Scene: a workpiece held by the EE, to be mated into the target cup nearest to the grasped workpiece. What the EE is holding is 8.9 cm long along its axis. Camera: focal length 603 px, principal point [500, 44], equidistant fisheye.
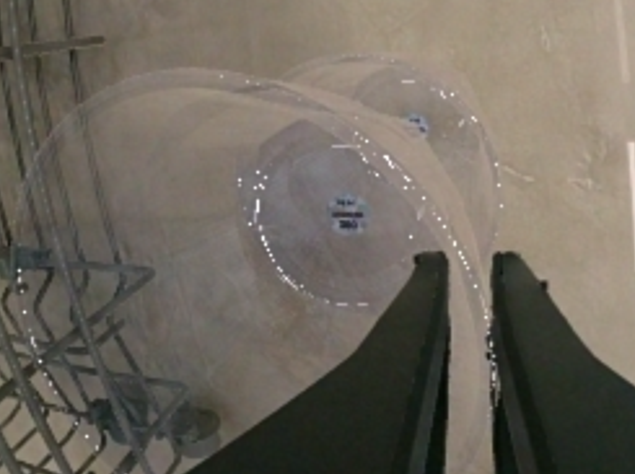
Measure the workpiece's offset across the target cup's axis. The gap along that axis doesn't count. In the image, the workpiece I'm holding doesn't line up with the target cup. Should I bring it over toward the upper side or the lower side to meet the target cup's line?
upper
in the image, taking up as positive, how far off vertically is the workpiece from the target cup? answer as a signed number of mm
-3.0 mm
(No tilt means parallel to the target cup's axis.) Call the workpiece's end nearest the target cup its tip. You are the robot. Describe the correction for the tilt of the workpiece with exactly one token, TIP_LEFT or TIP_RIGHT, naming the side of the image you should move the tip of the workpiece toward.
TIP_RIGHT
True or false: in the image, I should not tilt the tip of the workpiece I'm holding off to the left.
True
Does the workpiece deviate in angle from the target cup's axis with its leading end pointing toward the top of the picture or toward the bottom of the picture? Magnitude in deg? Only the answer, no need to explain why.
7 deg down
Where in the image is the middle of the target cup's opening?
[360, 194]
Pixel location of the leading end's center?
[350, 211]
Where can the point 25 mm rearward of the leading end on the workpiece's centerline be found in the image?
[326, 236]
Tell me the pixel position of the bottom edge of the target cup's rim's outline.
[369, 310]
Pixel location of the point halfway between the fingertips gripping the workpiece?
[469, 281]
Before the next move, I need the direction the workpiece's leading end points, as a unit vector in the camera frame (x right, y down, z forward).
[-0.01, 0.03, 1.00]
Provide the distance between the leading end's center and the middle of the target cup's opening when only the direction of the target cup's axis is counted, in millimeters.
6.2
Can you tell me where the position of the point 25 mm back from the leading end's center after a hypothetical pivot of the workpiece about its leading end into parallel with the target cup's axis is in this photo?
[322, 247]
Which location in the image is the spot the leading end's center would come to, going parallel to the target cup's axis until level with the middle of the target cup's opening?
[355, 204]
